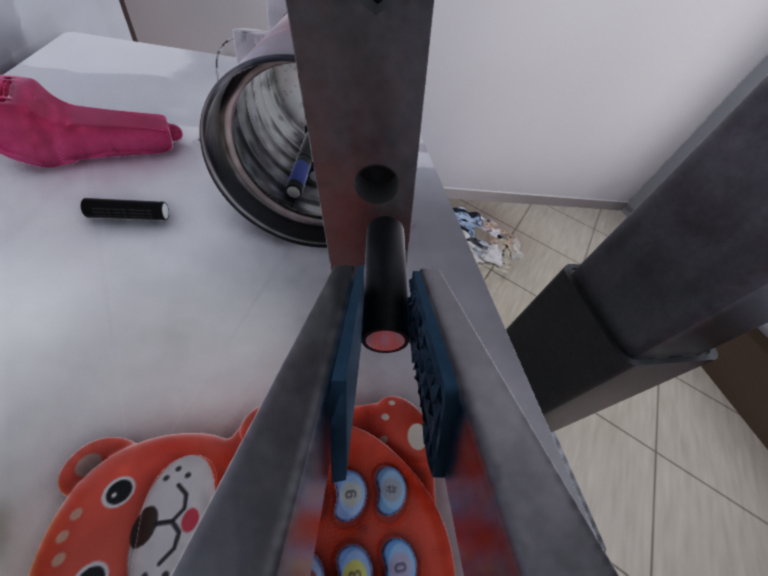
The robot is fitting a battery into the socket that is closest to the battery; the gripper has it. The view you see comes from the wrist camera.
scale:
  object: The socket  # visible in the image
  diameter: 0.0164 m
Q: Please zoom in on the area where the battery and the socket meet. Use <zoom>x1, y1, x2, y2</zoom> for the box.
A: <zoom>270, 90, 540, 360</zoom>
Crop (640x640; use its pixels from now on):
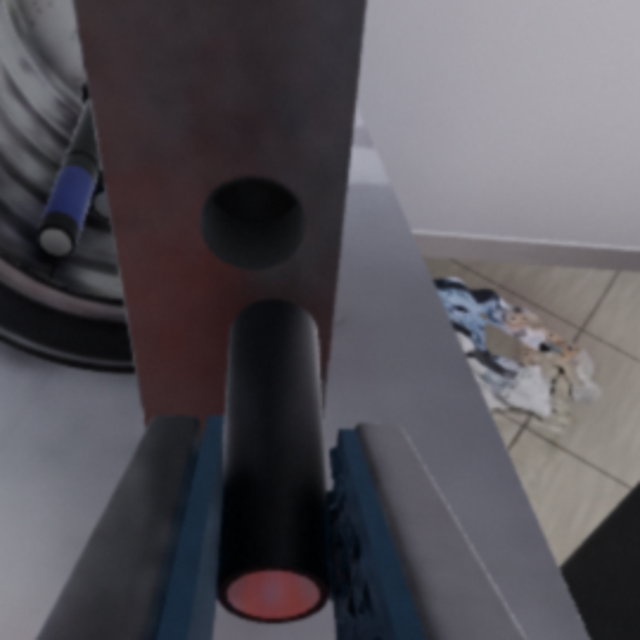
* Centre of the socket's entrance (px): (252, 225)
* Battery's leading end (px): (273, 327)
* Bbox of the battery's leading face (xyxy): [232, 293, 314, 358]
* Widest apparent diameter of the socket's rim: 106 px
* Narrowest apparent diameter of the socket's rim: 93 px
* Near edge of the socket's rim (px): (253, 176)
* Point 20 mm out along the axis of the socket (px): (247, 308)
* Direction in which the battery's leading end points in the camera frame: [0.00, -0.76, 0.65]
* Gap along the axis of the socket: 7.4 mm
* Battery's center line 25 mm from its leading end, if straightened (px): (270, 443)
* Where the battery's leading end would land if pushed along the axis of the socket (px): (274, 298)
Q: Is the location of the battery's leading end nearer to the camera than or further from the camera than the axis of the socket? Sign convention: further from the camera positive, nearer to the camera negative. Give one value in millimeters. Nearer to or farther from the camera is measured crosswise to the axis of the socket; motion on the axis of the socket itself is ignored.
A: +13.8
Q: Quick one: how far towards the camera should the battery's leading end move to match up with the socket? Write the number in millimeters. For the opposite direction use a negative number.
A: +13.8
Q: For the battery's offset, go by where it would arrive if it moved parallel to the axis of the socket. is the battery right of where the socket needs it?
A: yes
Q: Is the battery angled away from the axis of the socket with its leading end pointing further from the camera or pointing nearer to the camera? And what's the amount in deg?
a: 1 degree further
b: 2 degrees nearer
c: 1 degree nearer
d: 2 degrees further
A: d
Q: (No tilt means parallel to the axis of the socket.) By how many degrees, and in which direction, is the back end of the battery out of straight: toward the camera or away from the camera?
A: 2°, toward the camera
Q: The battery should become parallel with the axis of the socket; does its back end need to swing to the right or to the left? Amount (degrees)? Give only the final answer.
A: Left, 1 degree
